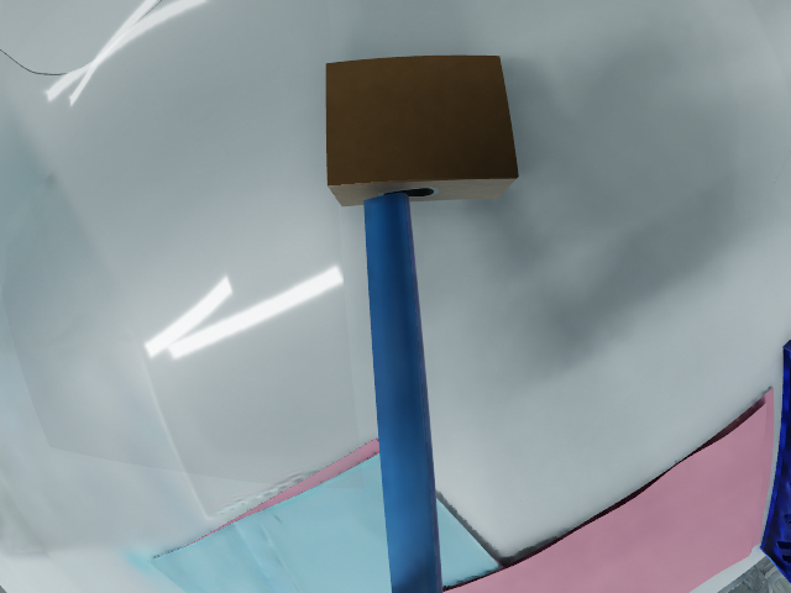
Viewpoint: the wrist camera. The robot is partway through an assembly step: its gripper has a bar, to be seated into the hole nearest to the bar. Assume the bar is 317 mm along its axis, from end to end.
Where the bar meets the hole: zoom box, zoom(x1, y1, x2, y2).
zoom(300, 160, 450, 310)
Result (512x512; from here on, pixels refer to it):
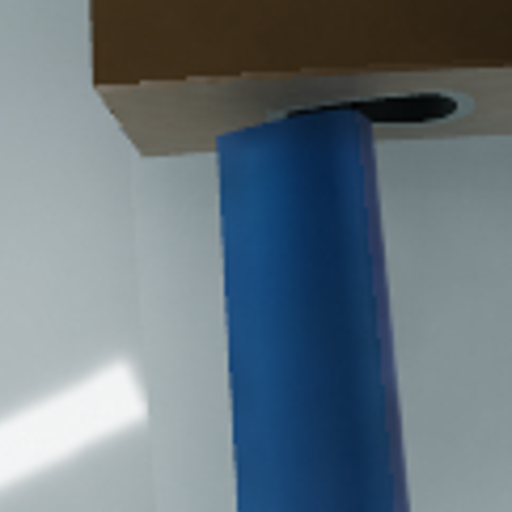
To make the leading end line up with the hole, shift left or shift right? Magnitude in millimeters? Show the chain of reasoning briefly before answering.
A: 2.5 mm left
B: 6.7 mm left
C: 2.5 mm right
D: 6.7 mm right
Leading end at (295, 136), hole at (371, 111)
Gap along the axis ≈ 3.1 mm
Pushed straight in, it lands at (293, 100)
Its miss has a component of 77.5 px left
Scale that way ≈ 11.62 px/mm
Offset = 77.5 / 11.62 = 6.7 mm
So: D
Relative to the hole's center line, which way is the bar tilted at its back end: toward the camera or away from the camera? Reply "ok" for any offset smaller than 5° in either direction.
Toward
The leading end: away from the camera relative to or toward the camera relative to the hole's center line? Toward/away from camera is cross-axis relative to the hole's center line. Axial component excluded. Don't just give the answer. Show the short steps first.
Leading end at (295, 136), hole at (371, 111)
Gap along the axis ≈ 3.1 mm
Pushed straight in, it lands at (293, 100)
Its miss has a component of 16.0 px toward the camera
Scale that way ≈ 3.01 px/mm
Offset = 16.0 / 3.01 = 5.3 mm
So: Toward
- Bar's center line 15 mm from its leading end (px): (308, 299)
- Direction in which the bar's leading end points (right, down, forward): [-0.08, -0.96, 0.27]
